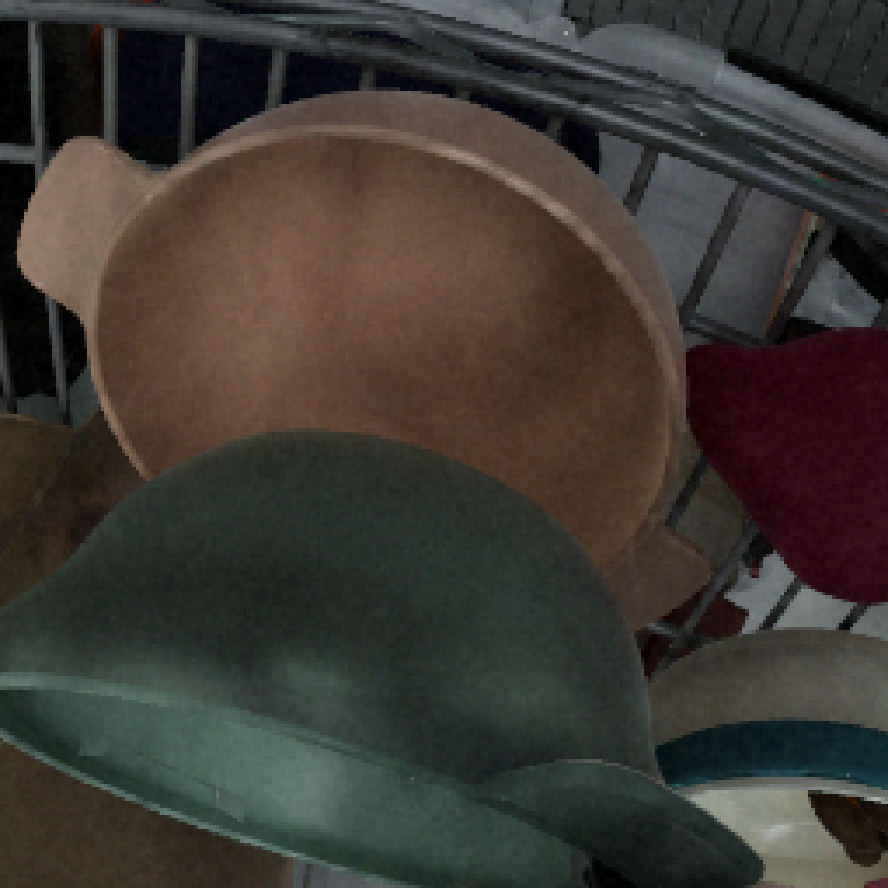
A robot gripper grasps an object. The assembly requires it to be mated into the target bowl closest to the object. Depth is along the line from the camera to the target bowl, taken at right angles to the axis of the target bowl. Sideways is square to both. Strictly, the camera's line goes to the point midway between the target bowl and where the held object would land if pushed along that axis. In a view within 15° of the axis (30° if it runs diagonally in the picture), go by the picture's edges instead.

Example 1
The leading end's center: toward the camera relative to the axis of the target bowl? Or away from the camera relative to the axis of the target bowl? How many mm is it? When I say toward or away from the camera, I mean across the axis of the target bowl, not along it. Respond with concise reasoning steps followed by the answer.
Leading end at (393, 551), target bowl at (364, 415)
Gap along the axis ≈ 26.0 mm
Pushed straight in, it lands at (431, 460)
Its miss has a component of 14.6 px away from the camera
Scale that way ≈ 3.79 px/mm
Offset = 14.6 / 3.79 = 3.9 mm
Answer: Away, 3.9 mm

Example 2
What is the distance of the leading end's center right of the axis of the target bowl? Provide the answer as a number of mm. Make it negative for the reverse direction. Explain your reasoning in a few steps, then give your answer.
Leading end at (393, 551), target bowl at (364, 415)
Gap along the axis ≈ 26.0 mm
Pushed straight in, it lands at (431, 460)
Its miss has a component of 80.3 px right
Scale that way ≈ 5.17 px/mm
Offset = 80.3 / 5.17 = 15.5 mm
Answer: 15.5

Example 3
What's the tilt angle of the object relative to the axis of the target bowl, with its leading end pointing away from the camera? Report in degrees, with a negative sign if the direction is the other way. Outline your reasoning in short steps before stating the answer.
If it were straight, the object would be seen about 48° from end-on
It's seen about 66° from end-on
Its tail end leans 66 - 48 = 18° away from the camera, so its leading end points toward the camera
Answer: -18

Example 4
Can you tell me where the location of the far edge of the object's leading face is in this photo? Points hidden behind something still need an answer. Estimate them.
(351, 616)

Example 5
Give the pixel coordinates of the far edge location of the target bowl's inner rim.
(295, 584)
